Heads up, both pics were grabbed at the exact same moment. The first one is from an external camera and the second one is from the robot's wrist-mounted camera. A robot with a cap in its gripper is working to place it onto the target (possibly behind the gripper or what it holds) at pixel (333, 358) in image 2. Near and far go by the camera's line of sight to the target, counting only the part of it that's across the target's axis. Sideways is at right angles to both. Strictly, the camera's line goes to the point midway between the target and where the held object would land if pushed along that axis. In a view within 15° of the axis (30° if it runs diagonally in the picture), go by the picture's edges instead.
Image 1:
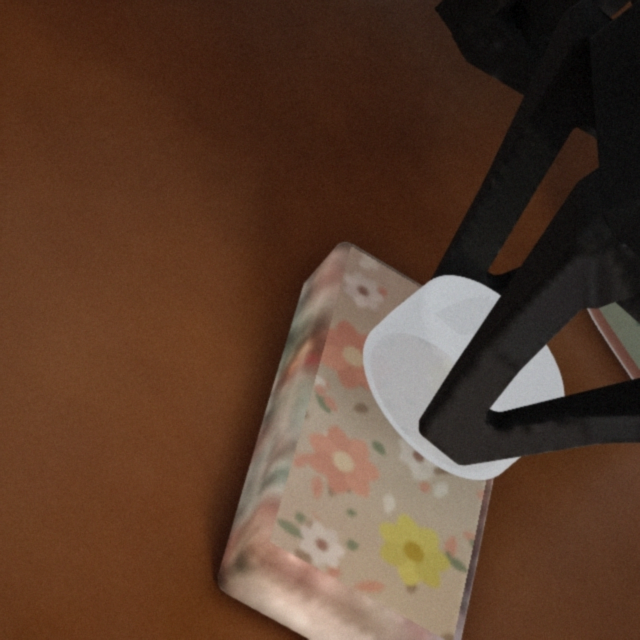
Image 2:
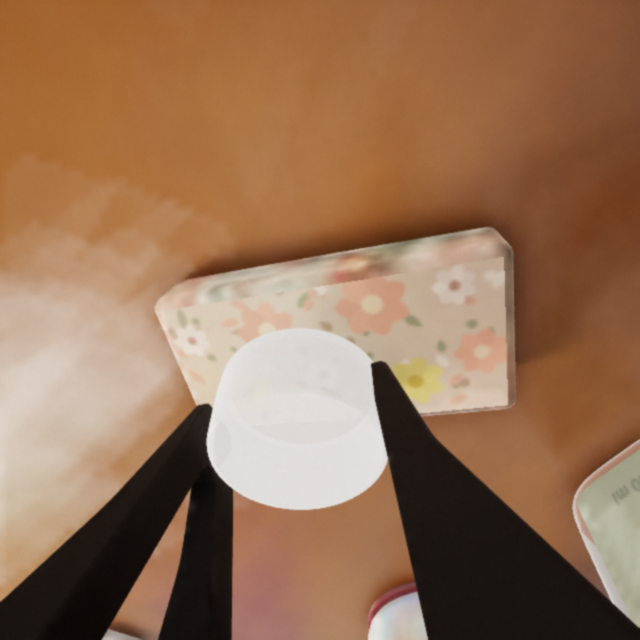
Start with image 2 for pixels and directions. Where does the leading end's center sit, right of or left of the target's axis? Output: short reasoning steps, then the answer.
Leading end at (302, 394), target at (333, 358)
Gap along the axis ≈ 19.3 mm
Pushed straight on, it lands at (312, 356)
Its miss has a component of 20.7 px left
Scale that way ≈ 3.21 px/mm
Offset = 20.7 / 3.21 = 6.4 mm
Answer: left
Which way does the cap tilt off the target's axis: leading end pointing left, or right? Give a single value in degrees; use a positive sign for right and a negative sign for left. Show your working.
Leading end at (302, 394)
20 mm back along its center line: (298, 453)
If it were straight, that would be at (286, 448)
The difference has a component of 12.4 px right
At about 4.35 px/mm, that's 12.4 / 4.35 = 2.9 mm
Its back end leans asin(2.9 / 20) = 8° that way, so its leading end points left
Answer: -8
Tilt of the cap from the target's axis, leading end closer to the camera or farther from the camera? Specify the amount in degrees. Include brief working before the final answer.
Leading end at (302, 394)
20 mm back along its center line: (298, 453)
If it were straight, that would be at (286, 448)
The difference has a component of 3.0 px farther from the camera
At about 3.15 px/mm, that's 3.0 / 3.15 = 1.0 mm
Its back end leans asin(1.0 / 20) = 3° that way, so its leading end points closer to the camera
Answer: closer, 3°
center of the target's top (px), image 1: (401, 431)
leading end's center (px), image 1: (436, 401)
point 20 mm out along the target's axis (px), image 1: (448, 384)
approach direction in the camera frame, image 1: [-0.51, 0.58, 0.64]
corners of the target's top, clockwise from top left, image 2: (153, 308), (509, 248), (515, 409), (210, 435)
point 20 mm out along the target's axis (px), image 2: (325, 399)
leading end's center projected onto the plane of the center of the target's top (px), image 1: (391, 446)
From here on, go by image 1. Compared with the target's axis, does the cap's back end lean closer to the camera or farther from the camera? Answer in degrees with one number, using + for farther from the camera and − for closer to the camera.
+8
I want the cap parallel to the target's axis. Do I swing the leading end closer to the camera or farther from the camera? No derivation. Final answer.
farther
